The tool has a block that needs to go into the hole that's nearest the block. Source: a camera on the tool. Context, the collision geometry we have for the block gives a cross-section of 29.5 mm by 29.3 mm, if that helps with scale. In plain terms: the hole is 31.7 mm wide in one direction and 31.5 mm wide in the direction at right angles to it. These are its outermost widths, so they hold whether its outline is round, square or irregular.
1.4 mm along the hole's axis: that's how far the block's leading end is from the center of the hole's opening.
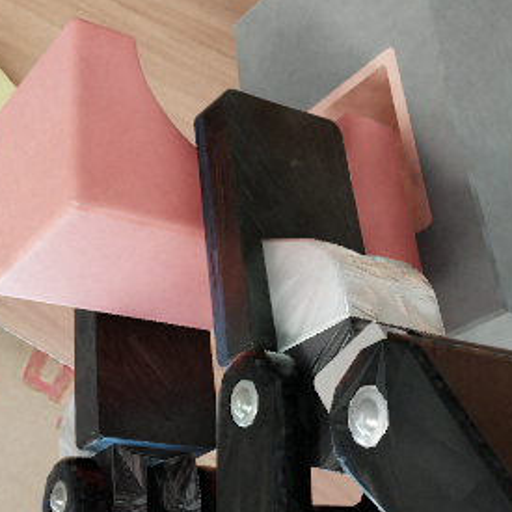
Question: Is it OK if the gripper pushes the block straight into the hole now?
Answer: Not yet. Move the block 9 mm toward the top of the picture and 9 mm to the far side. Then guide it straight in.
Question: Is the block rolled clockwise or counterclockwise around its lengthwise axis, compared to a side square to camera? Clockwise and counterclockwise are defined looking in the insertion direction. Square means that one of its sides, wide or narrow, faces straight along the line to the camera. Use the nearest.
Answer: Counterclockwise
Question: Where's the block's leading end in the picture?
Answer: x=349, y=238
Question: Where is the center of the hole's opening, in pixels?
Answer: x=338, y=178
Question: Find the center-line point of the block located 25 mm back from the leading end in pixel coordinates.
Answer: x=230, y=208
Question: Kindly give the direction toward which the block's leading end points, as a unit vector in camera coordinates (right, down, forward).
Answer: [0.83, 0.23, 0.51]
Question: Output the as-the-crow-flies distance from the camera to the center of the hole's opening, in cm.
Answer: 16.6 cm
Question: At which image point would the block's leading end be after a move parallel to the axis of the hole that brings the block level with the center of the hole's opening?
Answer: x=355, y=240
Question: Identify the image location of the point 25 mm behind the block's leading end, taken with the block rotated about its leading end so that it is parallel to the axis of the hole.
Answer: x=232, y=203
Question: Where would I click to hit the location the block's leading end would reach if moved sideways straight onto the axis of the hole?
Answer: x=332, y=176
